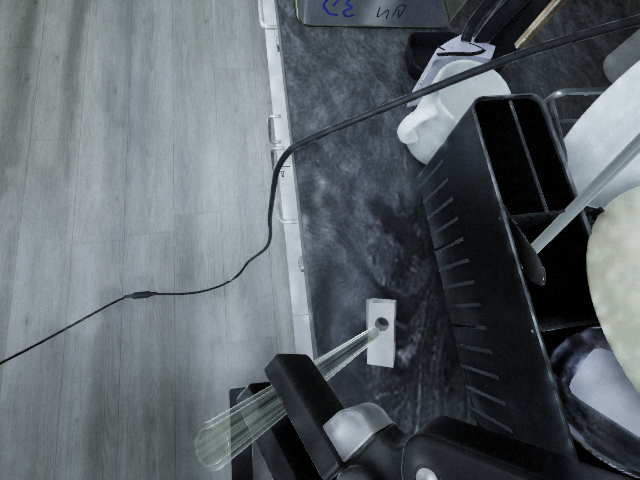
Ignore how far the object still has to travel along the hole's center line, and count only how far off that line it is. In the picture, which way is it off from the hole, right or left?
left
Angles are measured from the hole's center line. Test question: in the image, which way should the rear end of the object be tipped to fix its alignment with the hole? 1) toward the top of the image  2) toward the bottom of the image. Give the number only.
2
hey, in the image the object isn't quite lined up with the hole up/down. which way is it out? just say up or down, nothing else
down
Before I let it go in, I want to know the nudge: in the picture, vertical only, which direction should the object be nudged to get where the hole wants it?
Up
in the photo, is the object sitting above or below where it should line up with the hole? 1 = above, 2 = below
2
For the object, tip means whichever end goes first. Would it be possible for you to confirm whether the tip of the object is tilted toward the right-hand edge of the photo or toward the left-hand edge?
It is tilted toward the right-hand edge.
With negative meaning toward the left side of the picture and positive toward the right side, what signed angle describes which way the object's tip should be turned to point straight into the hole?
-4°
